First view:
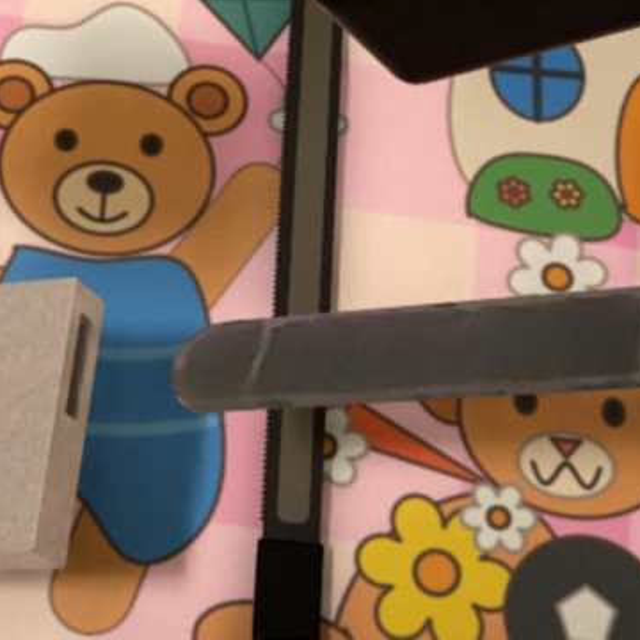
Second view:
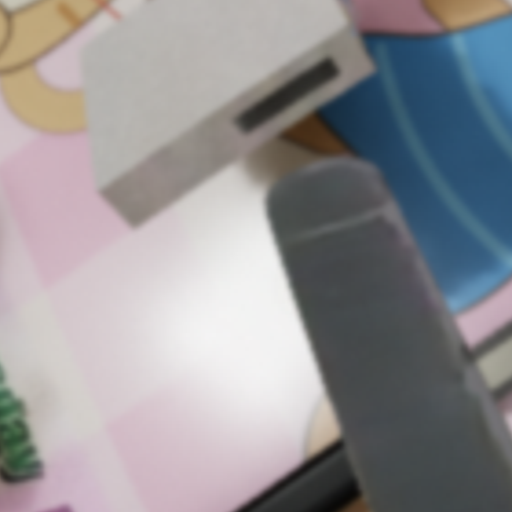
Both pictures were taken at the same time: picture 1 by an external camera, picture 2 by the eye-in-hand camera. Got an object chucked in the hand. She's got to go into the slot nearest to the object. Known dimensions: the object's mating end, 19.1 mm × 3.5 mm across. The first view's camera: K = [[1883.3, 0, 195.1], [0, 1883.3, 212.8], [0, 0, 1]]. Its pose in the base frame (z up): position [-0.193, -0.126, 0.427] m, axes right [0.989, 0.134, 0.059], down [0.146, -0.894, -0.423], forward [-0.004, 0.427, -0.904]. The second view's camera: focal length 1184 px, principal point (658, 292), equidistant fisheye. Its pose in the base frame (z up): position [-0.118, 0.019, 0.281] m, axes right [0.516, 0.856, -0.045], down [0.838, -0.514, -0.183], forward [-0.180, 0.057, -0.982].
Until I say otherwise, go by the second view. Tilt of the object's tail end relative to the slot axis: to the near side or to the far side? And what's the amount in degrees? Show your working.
Leading end at (315, 170)
50 mm back along its center line: (405, 386)
If it were straight, that would be at (407, 388)
The difference has a component of 2.8 px to the near side
At about 5.26 px/mm, that's 2.8 / 5.26 = 0.5 mm
Its tail end leans asin(0.5 / 50) = 1° that way, so its leading end points to the far side
Final answer: Near side, 1°
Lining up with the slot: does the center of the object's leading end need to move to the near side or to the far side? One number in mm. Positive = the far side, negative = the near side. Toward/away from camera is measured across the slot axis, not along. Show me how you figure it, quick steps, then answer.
The second view: leading end at (315, 170), slot at (286, 96)
The first view: leading end at (176, 368), slot at (79, 366)
Let g be the gap along the axis, d the offset away from the second view's camera, and s the offset to the right in the second view
s ≈ -0.1 mm
In the second view it looks 12.5 mm out along the axis: 0.54 g + 0.84 d = 12.5
In the first view it looks 17.4 mm out along the axis: 0.86 g + 0.41 d + 0.3 s = 17.4
Solving: g = 19.0 mm, d = 2.7 mm
Final answer: -2.7
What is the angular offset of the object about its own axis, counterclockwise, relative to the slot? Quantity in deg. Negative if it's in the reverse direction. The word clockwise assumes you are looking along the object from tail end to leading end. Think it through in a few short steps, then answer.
Across its leading end, its midline runs from (279, 181) to (351, 159)
Matched to the slot, that would run from (283, 190) to (346, 149)
So it's rolled about 20° clockwise
Final answer: -20
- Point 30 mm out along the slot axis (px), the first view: (226, 355)
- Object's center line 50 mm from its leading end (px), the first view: (440, 349)
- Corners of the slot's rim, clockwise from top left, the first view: (81, 311), (92, 320), (76, 421), (65, 413)
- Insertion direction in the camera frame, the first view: [-0.89, 0.10, 0.44]
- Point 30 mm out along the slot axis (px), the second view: (327, 197)
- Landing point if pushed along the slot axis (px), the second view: (290, 108)
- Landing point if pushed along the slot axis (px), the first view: (85, 374)
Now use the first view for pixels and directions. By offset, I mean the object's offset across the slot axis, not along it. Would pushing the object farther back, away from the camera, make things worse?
Yes
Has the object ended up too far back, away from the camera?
Yes
